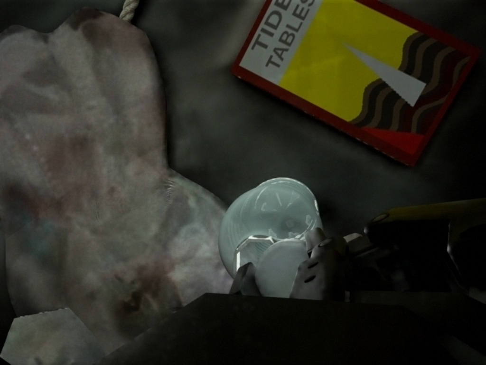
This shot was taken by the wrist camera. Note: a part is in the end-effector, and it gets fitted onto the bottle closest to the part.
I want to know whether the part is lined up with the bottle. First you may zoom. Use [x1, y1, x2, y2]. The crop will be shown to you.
[190, 145, 410, 365]
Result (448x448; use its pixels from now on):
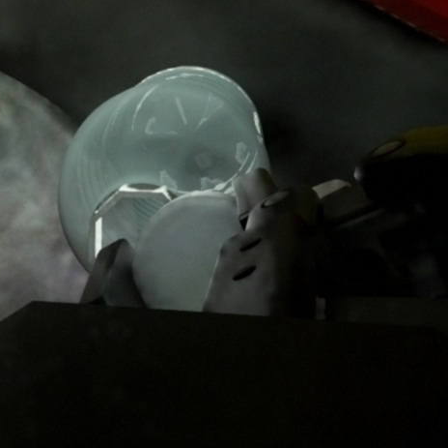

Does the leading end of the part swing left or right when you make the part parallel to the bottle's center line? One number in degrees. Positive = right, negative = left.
-4

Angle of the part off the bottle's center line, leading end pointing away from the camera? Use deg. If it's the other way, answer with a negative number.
5

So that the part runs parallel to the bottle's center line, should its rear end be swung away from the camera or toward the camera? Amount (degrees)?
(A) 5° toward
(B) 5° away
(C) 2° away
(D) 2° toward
B

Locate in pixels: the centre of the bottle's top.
(140, 243)

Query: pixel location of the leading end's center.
(208, 260)

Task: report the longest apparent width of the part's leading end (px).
142 px

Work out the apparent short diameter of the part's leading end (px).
136 px

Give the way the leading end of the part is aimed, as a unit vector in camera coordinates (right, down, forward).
[0.20, 0.05, 0.98]

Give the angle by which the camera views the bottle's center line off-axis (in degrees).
16°

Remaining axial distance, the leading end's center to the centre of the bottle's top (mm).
4.0 mm

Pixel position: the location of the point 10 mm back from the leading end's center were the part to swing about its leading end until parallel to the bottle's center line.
(206, 273)

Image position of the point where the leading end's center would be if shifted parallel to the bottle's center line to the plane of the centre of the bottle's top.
(208, 255)
